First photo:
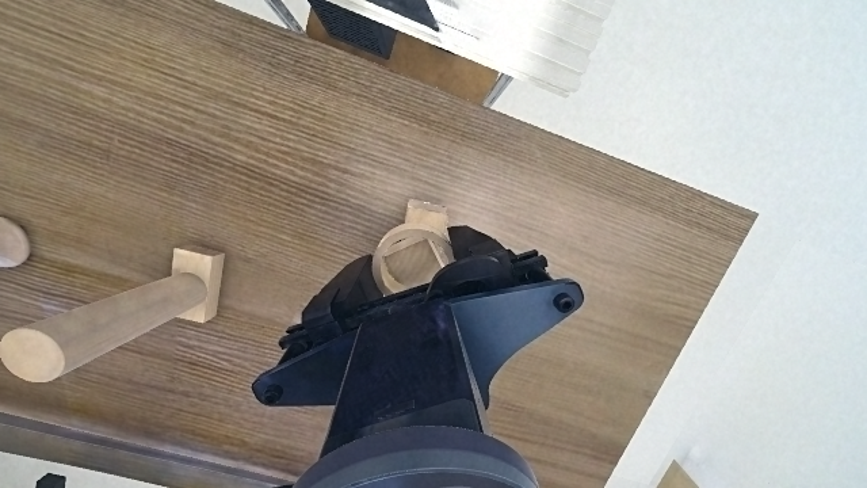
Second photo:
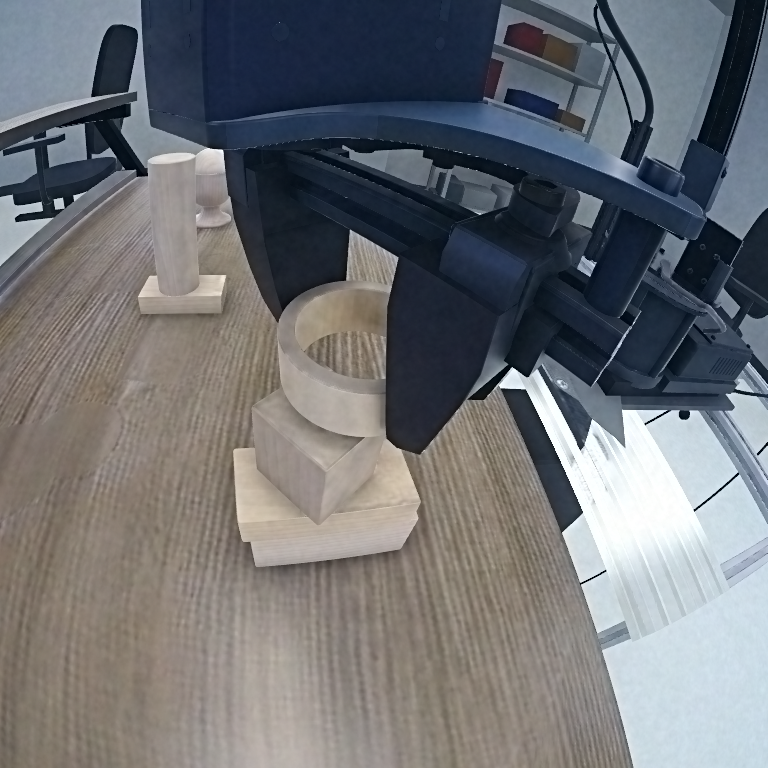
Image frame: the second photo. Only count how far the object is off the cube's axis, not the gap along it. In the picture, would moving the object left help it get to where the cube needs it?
Yes
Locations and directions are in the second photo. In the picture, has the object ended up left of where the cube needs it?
No
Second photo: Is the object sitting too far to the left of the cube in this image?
No
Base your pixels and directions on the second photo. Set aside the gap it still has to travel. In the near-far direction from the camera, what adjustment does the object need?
Move it nearer the camera.
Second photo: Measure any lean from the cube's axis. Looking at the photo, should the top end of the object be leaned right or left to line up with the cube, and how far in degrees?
Right, 3.3°
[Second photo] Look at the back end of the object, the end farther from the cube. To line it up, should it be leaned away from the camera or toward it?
Away
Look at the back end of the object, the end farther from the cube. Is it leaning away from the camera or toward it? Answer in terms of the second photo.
Toward it
